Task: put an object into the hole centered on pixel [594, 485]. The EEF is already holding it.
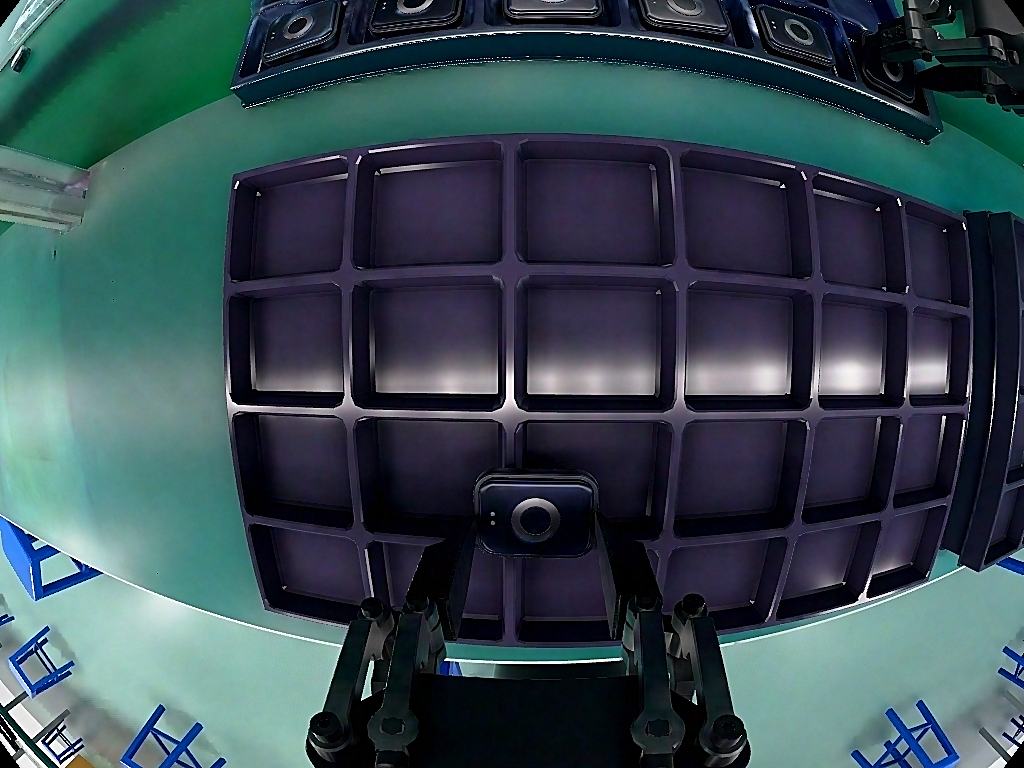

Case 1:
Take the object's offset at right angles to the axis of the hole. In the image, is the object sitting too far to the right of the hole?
No
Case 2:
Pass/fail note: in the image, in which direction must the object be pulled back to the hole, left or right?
Right
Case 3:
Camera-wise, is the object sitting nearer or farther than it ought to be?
farther
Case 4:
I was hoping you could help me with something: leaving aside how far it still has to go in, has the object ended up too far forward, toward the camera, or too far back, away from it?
back
